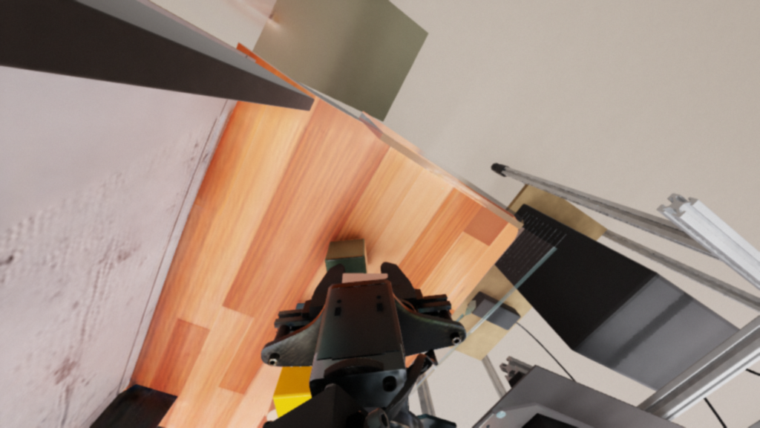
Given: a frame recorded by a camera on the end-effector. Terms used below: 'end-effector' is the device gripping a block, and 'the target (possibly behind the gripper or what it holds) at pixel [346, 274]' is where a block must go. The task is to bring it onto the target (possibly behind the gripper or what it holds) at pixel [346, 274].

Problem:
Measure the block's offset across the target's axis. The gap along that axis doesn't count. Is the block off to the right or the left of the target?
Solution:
It's off to the right.
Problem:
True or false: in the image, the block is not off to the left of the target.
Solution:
True
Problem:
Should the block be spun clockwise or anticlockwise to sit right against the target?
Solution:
anticlockwise
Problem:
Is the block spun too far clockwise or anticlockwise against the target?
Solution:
clockwise
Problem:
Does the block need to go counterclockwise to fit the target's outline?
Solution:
Yes
